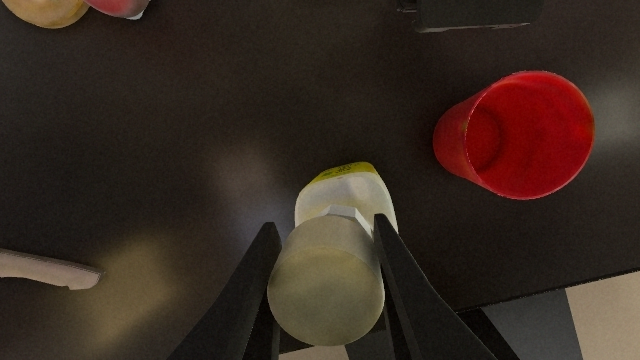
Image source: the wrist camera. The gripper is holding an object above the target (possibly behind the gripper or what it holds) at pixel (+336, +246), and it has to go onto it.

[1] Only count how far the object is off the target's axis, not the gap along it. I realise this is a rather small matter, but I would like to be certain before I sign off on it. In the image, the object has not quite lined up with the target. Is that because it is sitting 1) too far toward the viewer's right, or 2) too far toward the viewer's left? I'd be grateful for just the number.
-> 2
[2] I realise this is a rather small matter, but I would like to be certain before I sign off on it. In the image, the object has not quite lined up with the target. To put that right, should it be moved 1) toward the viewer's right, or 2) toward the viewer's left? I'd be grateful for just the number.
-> 1
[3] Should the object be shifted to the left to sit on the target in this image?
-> No
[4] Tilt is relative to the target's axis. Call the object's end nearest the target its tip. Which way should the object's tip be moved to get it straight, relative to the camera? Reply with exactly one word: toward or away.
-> away
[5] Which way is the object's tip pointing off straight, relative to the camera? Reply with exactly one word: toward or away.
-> toward
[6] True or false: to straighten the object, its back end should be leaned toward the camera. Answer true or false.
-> true
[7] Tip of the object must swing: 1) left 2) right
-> 2
